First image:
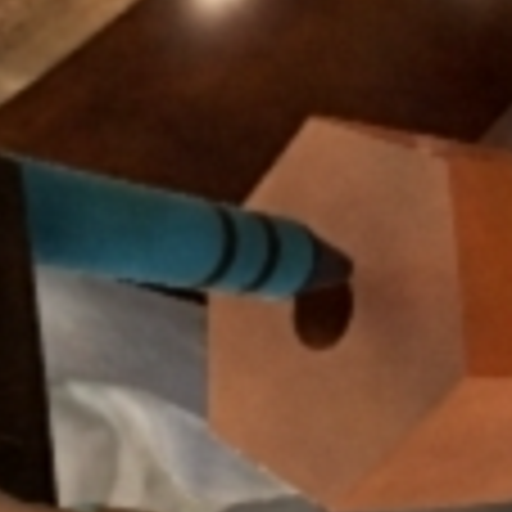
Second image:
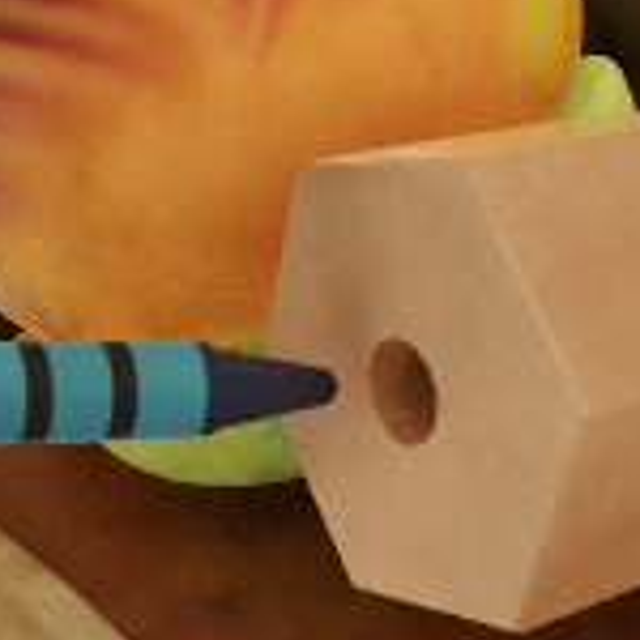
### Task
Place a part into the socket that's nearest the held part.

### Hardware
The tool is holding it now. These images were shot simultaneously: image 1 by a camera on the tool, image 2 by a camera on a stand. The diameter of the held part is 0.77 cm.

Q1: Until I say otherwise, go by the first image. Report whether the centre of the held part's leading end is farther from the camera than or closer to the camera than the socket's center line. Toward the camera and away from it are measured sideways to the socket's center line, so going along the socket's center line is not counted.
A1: closer
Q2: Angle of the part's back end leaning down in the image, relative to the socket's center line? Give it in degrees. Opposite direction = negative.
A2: -1
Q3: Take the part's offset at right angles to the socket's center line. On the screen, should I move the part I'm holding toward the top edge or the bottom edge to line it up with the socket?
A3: bottom
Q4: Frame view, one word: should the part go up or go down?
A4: down
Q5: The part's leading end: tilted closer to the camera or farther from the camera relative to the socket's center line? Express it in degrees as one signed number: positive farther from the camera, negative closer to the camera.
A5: 15
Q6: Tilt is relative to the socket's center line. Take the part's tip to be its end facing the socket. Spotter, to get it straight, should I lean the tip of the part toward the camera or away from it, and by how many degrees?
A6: Toward the camera, 15°
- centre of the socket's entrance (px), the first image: [322, 308]
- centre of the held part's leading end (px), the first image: [344, 268]
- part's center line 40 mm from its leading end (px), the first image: [82, 222]
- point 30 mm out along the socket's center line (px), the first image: [80, 283]
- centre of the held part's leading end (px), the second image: [334, 386]
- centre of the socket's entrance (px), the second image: [402, 392]
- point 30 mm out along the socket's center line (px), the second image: [67, 483]
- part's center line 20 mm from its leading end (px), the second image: [97, 391]
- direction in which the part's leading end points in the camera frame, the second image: [0.88, -0.03, 0.47]
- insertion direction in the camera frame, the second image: [0.77, -0.23, 0.60]
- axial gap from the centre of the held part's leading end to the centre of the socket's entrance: 2.2 mm
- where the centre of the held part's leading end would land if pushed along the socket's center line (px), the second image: [355, 380]
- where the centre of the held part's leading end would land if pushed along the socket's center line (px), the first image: [360, 270]
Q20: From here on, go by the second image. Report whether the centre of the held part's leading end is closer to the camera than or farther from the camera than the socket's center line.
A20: farther
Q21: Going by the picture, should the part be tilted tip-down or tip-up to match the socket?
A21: tip-up
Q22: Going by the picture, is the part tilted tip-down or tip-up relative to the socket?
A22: tip-down
